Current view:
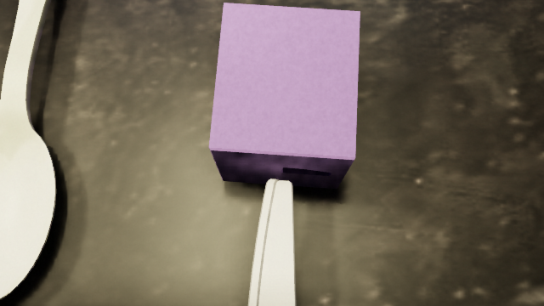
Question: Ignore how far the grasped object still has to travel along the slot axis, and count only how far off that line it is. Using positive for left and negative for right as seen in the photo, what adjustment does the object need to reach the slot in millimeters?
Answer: -7.0 mm
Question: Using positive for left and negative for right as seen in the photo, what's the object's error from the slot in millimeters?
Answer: +7.0 mm
